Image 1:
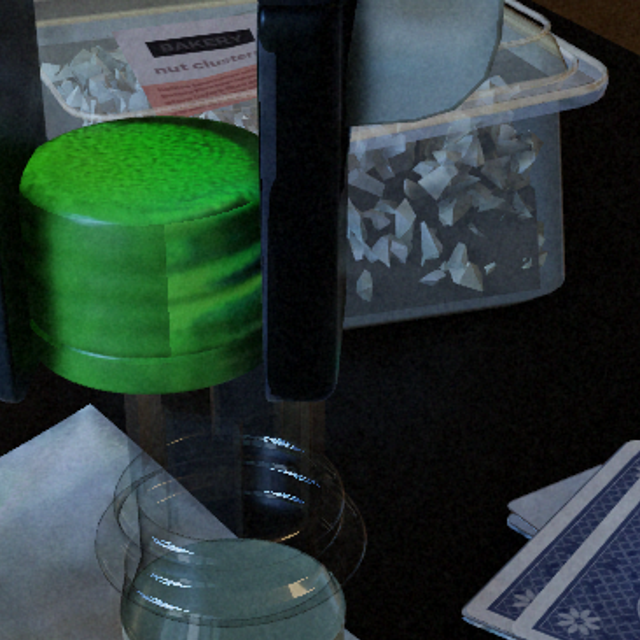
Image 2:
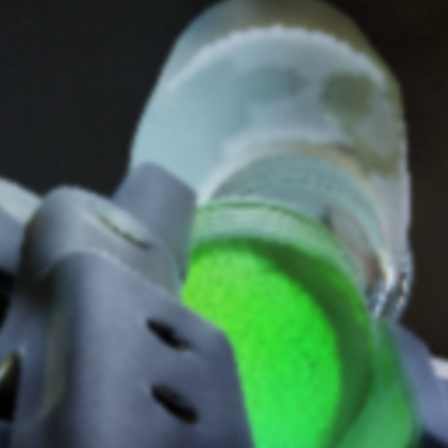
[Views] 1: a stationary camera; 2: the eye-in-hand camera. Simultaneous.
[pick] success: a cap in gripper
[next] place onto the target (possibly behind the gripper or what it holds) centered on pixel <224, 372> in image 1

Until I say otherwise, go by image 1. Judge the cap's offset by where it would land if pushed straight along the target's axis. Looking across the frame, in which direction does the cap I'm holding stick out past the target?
To the left.
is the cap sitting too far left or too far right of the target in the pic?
too far left
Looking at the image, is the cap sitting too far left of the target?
Yes
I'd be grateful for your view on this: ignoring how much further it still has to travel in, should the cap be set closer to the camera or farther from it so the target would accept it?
farther
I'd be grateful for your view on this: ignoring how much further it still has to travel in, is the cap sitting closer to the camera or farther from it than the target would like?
closer
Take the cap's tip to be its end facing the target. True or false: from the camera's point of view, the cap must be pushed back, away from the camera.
True
